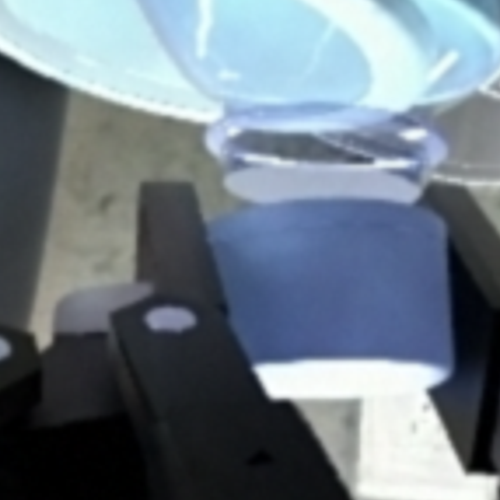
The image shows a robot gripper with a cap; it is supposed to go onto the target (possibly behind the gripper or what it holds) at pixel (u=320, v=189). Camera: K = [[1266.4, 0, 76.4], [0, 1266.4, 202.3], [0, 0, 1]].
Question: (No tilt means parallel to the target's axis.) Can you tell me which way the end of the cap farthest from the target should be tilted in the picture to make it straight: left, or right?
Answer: Left
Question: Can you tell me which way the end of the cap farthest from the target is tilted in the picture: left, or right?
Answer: Right
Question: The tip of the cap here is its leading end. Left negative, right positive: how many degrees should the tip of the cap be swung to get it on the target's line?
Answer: 6°
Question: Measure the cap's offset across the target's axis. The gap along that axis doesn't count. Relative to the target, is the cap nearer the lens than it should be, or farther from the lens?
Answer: Nearer
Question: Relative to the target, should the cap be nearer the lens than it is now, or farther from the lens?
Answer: Farther
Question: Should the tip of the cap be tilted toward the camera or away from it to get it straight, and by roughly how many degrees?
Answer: Toward the camera, 3°
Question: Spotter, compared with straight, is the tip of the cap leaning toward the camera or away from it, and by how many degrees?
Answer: Away from the camera, 3°
